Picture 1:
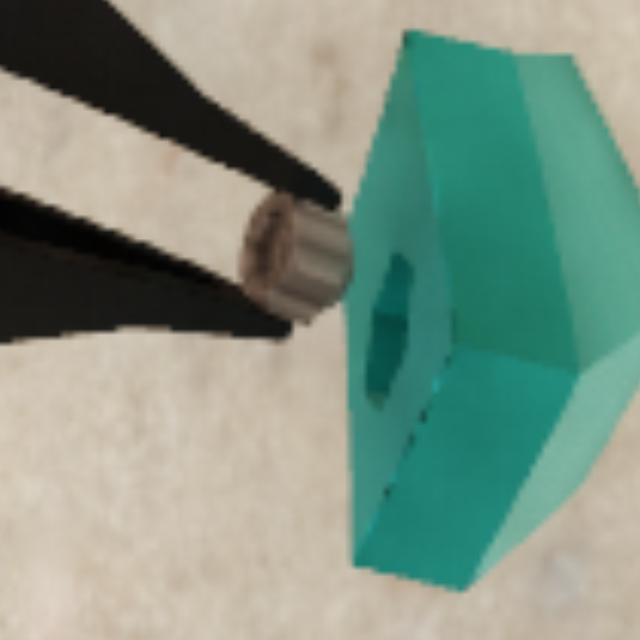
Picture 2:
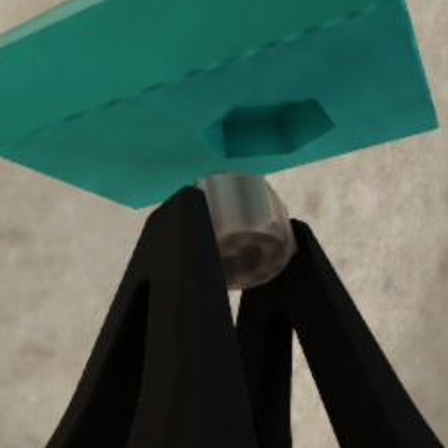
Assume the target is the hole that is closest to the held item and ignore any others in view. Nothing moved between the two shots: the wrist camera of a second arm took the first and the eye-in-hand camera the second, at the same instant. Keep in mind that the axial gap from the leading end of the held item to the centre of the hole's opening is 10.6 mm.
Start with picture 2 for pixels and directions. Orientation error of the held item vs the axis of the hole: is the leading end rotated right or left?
Left
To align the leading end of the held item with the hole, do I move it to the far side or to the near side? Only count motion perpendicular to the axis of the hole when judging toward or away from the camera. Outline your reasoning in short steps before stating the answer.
Picture 2: leading end at (224, 191), hole at (266, 131)
Picture 1: leading end at (334, 270), hole at (388, 330)
Let g be the gap along the axis, d the offset away from picture 2's camera, and s the offset to the right in picture 2
s ≈ -9.6 mm
In picture 2 it looks 10.1 mm out along the axis: 0.9 g + 0.43 d + 0.02 s = 10.1
In picture 1 it looks -7.6 mm across the axis (down is positive): 0.47 d + 0.88 s = -7.6
Solving: g = 10.6 mm, d = 1.8 mm
Answer: Near side
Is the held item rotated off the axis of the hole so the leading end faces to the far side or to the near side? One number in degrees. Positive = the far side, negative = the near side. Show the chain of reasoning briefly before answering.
If it were straight, the held item would be seen about 71° from end-on
It's seen about 51° from end-on
Its rear end leans 71 - 51 = 20° to the near side, so its leading end points to the far side
Answer: 20
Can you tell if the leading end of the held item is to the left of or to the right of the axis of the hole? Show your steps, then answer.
Leading end at (224, 191), hole at (266, 131)
Gap along the axis ≈ 10.6 mm
Pushed straight in, it lands at (219, 141)
Its miss has a component of 48.2 px left
Scale that way ≈ 5.04 px/mm
Offset = 48.2 / 5.04 = 9.6 mm
Answer: Left
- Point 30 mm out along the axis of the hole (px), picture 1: (233, 295)
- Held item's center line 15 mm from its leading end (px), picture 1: (269, 244)
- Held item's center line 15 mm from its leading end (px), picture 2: (235, 260)
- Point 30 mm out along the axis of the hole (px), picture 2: (291, 289)
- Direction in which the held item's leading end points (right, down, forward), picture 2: [-0.12, -0.67, 0.73]
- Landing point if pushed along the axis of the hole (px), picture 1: (388, 282)
